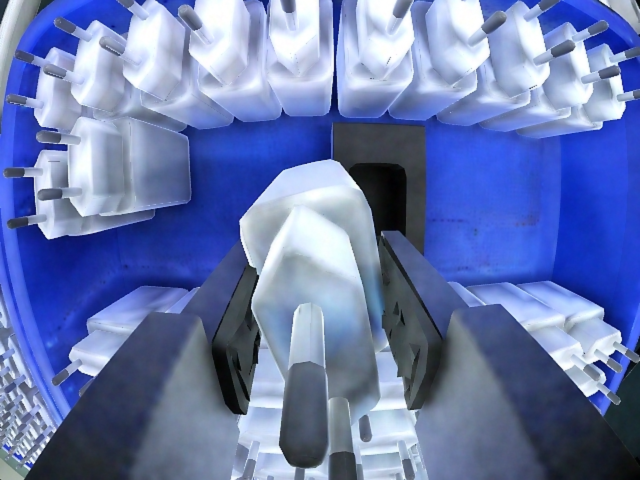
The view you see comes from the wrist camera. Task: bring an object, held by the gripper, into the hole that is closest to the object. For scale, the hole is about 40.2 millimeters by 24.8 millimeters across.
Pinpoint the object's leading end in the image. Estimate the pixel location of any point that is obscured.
(319, 216)
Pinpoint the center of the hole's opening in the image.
(377, 211)
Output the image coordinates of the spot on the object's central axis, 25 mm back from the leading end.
(320, 240)
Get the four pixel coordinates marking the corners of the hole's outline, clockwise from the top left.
(347, 162), (406, 163), (404, 257), (347, 258)
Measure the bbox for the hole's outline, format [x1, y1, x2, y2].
[347, 162, 406, 258]
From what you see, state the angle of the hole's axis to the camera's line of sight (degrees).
12
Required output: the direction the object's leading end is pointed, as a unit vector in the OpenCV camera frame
[-0.01, -0.36, 0.93]
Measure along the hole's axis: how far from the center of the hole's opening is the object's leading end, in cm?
Can't tell exactly when looking along the axis: roughly 0.90 to 2.20 cm. A side view would help.
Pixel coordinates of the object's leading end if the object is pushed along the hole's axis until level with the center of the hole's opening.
(319, 212)
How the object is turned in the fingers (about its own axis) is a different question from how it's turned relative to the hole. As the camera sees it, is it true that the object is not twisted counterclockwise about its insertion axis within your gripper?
No
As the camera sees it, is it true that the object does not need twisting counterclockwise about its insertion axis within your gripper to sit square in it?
Yes
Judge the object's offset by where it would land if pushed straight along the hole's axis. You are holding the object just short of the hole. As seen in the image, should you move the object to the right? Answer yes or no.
Yes
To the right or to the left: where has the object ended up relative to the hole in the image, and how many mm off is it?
To the left, 24.1 mm
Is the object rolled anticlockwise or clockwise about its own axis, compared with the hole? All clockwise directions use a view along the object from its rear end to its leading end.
Anticlockwise
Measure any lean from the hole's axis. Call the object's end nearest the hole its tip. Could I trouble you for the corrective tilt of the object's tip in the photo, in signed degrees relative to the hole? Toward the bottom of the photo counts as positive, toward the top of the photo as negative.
+10°
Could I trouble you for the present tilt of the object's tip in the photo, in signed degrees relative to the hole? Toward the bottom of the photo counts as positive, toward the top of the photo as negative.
-10°
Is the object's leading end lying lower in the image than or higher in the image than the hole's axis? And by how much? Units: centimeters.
0.09 cm lower
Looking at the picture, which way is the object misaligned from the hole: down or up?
Down
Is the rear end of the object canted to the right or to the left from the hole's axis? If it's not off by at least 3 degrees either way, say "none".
none
